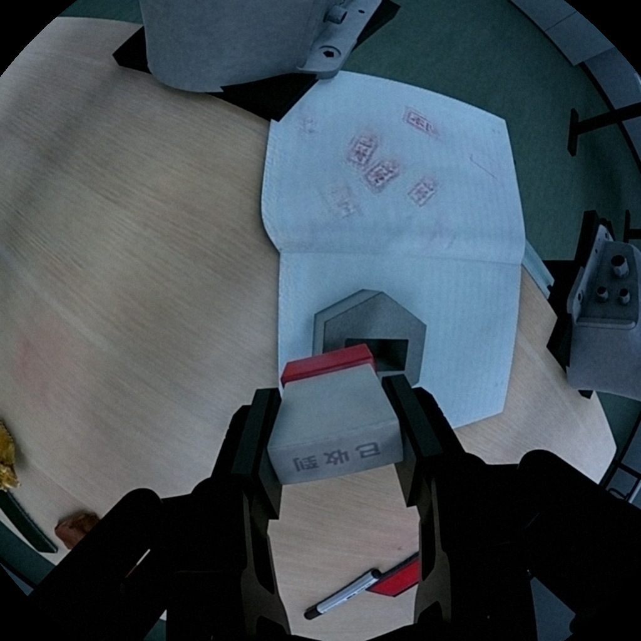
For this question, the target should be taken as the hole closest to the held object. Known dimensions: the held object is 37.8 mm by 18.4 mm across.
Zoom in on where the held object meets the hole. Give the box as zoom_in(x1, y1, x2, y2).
zoom_in(100, 240, 410, 550)
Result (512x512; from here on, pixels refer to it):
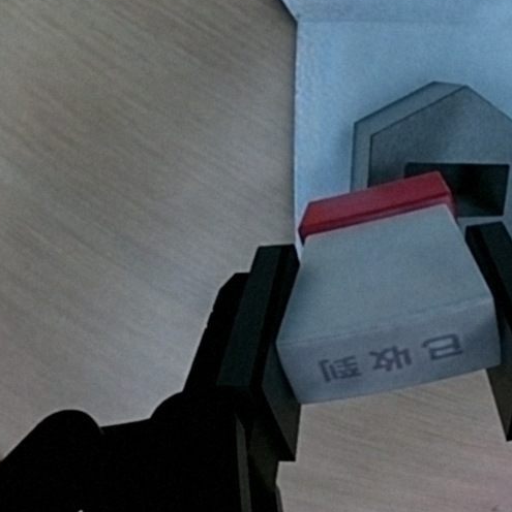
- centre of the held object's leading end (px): (380, 216)
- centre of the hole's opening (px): (457, 190)
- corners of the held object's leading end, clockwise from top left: (306, 201), (438, 169), (451, 229), (324, 259)
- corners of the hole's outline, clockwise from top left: (405, 162), (510, 164), (503, 216), (400, 218)
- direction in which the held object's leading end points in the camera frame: [0.01, -0.17, 0.99]
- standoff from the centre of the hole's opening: 19.7 mm
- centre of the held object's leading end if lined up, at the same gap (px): (481, 207)
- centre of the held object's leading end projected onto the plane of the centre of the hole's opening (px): (366, 197)
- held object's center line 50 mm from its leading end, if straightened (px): (438, 301)

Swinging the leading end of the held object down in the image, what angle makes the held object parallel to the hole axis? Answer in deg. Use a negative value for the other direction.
1

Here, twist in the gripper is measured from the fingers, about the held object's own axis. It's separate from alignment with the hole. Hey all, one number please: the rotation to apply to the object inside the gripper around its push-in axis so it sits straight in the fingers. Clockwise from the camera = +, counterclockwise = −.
8°

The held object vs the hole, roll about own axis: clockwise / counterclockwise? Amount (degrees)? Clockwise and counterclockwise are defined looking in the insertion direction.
counterclockwise, 18 degrees

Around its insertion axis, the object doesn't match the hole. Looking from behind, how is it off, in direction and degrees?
Counter-clockwise by 18°
